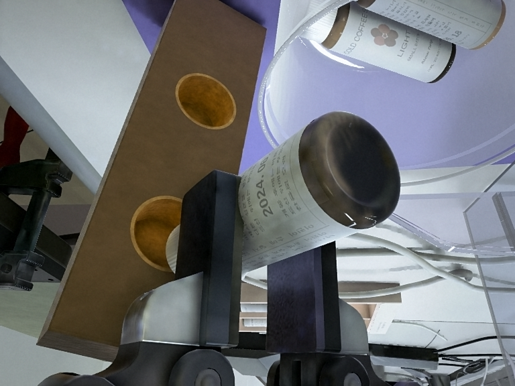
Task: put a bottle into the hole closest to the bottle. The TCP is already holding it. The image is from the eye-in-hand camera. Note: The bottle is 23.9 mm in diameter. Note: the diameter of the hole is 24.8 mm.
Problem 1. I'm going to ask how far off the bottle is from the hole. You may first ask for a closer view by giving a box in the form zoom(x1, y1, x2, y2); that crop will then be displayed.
zoom(100, 30, 420, 350)
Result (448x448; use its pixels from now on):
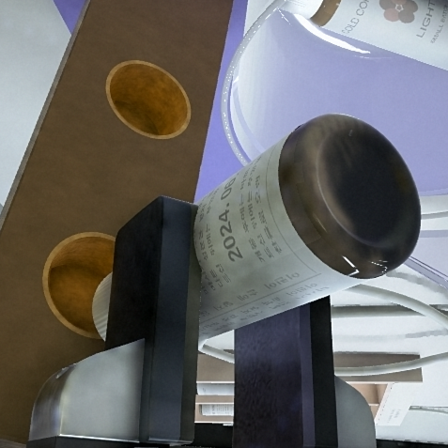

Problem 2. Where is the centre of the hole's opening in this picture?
(99, 283)

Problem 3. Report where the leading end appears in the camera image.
(133, 311)

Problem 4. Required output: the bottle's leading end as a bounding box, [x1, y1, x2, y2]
[90, 268, 172, 356]

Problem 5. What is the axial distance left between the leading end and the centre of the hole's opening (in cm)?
0.4 cm

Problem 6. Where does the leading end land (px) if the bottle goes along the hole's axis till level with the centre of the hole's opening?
(126, 316)

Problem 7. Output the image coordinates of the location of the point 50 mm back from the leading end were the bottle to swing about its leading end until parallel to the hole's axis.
(243, 227)

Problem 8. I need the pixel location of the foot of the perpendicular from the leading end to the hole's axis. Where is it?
(105, 277)

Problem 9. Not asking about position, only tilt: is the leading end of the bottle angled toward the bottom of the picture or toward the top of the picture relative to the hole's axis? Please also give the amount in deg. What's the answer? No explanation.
Up, 4°

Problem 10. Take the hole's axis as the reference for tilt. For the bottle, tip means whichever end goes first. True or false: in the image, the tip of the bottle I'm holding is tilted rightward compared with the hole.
False

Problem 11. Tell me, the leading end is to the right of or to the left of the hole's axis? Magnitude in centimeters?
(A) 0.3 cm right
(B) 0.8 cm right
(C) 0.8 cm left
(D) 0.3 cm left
B

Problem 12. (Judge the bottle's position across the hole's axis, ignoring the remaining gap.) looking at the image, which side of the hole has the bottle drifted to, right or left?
right

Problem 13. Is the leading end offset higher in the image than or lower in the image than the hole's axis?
Lower

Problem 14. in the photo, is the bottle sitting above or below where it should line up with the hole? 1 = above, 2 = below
2
